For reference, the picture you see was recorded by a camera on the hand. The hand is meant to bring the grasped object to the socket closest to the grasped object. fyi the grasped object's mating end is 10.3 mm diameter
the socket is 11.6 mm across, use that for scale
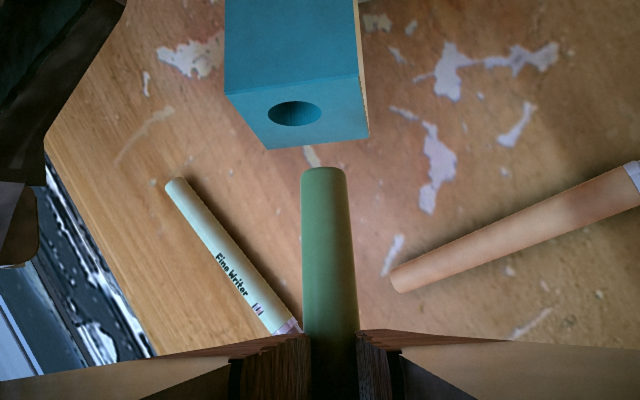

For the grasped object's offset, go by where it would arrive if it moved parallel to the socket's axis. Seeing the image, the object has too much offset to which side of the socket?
The right
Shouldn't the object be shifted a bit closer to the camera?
No
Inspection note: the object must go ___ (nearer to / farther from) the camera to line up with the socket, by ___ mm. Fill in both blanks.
Farther from, 2.1 mm
